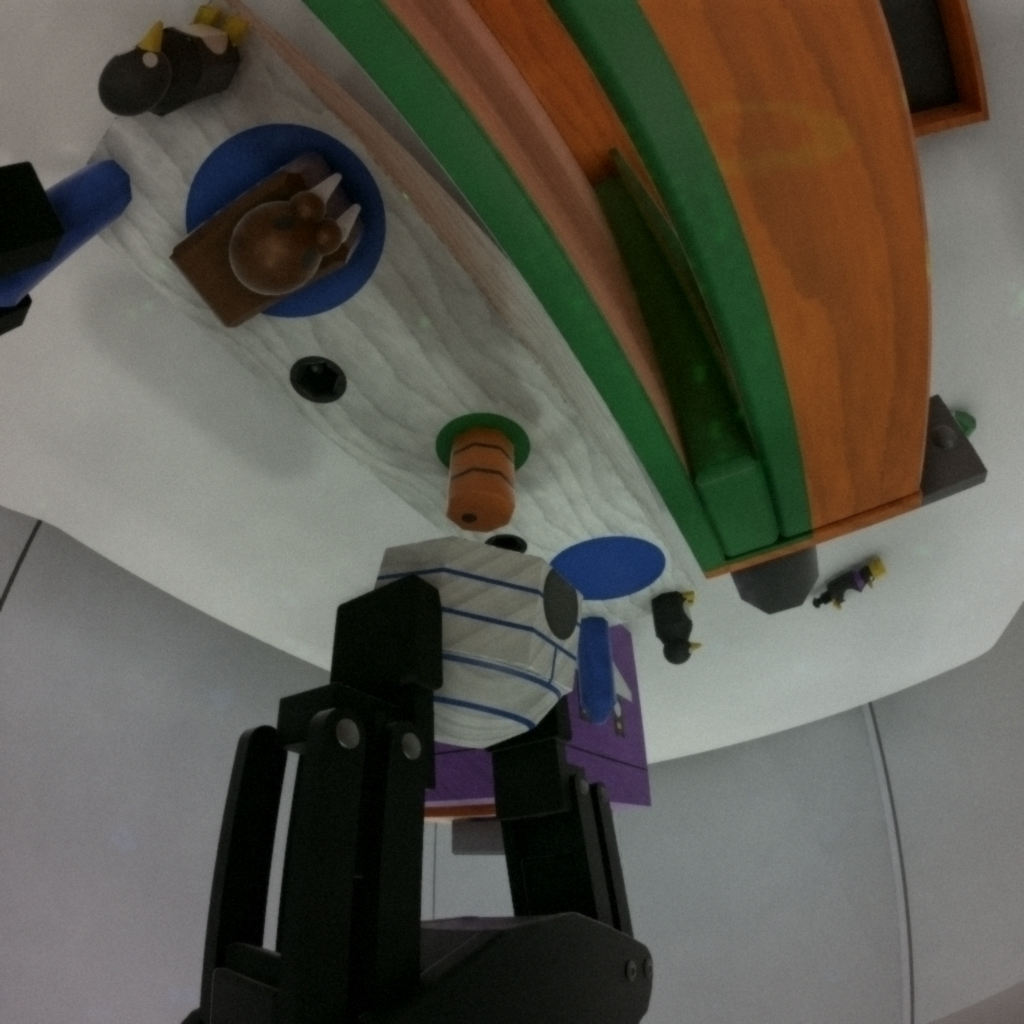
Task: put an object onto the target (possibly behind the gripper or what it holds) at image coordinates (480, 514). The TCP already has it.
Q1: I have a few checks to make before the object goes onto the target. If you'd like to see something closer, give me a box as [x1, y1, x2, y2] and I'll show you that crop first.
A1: [280, 420, 720, 860]
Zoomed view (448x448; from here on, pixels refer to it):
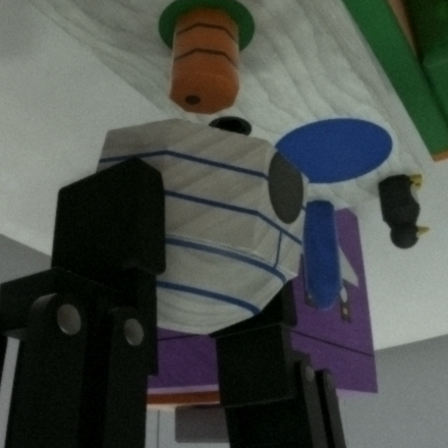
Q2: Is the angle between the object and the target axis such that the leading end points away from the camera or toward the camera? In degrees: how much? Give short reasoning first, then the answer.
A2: If it were straight, the object would be seen about 60° from end-on
It's seen about 68° from end-on
Its rear end leans 68 - 60 = 8° away from the camera, so its leading end points toward the camera
=> toward, 8°
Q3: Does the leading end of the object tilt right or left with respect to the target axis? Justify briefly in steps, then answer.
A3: Leading end at [203, 170]
30 mm back along its center line: [172, 322]
If it were straight, that would be at [200, 321]
The difference has a component of 28.5 px left
At about 5.82 px/mm, that's 28.5 / 5.82 = 4.9 mm
Its rear end leans asin(4.9 / 30) = 9° that way, so its leading end points right
=> right
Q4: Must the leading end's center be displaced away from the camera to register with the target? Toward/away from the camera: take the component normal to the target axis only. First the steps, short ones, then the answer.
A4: Leading end at [203, 170], target at [203, 95]
Gap along the axis ≈ 21.1 mm
Pushed straight on, it lands at [204, 85]
Its miss has a component of 10.0 px toward the camera
Scale that way ≈ 2.84 px/mm
Offset = 10.0 / 2.84 = 3.5 mm
=> yes
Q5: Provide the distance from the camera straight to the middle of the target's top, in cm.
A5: 11.8 cm
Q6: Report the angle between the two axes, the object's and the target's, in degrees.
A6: 12°
